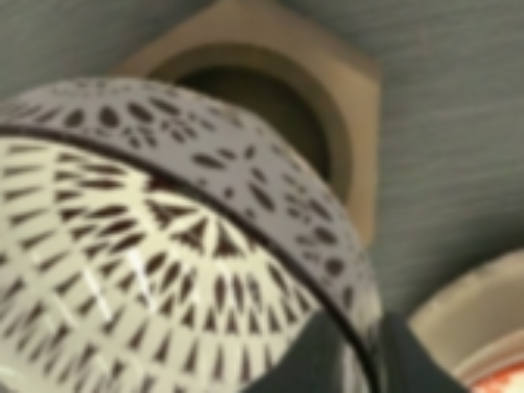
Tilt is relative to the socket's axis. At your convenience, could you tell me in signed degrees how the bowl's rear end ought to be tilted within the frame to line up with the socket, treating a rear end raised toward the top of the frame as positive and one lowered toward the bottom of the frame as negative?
+19°
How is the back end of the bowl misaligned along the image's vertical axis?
Tilted down
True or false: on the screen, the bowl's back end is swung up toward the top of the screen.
False
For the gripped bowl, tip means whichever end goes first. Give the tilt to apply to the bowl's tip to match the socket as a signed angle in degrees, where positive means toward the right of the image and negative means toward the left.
-13°
